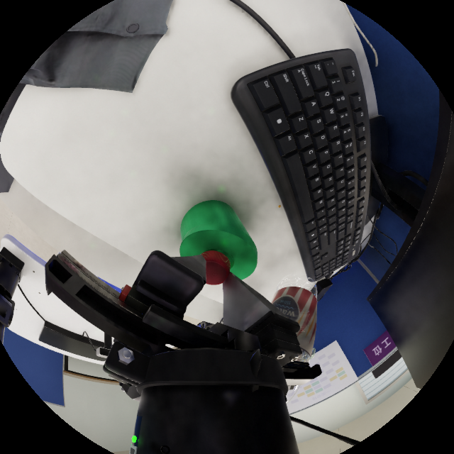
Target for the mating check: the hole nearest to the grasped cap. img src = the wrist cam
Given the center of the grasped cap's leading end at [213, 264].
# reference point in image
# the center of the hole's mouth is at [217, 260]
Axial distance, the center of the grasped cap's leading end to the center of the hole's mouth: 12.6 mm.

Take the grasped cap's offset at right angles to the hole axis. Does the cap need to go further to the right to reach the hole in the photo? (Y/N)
Y
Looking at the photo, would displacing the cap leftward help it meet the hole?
No
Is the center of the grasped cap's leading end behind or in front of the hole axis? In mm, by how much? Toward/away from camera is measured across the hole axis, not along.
In front, 9.1 mm
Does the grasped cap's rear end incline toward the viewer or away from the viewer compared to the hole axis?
Toward
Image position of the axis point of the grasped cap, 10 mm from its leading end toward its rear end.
[212, 271]
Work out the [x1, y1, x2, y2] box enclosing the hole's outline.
[200, 249, 234, 271]
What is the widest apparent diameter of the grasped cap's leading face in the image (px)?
34 px
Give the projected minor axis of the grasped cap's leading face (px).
26 px
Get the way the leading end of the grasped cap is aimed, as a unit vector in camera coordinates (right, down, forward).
[0.06, -0.45, 0.89]
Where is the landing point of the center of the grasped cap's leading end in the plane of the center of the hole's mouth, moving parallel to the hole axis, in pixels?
[216, 254]
